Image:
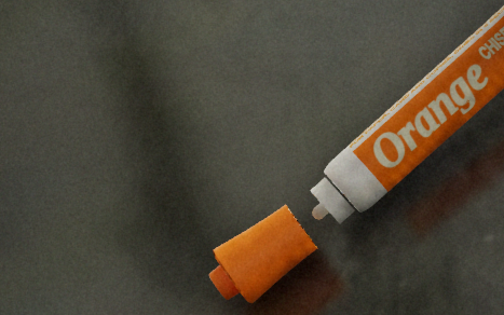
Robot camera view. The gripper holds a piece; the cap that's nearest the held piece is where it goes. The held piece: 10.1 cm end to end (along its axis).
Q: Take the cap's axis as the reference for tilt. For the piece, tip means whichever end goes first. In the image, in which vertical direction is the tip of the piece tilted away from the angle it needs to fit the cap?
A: Down
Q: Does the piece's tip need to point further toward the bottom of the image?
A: No
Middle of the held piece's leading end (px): (313,217)
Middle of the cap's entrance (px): (301,226)
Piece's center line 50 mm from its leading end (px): (449,96)
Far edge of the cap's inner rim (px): (301,226)
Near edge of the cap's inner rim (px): (301,226)
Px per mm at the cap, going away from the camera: 0.1
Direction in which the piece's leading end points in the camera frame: [-0.74, 0.67, 0.01]
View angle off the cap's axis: 89.1°
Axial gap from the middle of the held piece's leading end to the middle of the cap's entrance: 4.2 mm
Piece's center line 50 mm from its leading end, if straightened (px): (460,110)
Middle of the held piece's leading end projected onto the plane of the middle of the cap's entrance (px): (301,226)
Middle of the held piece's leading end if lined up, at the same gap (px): (314,217)
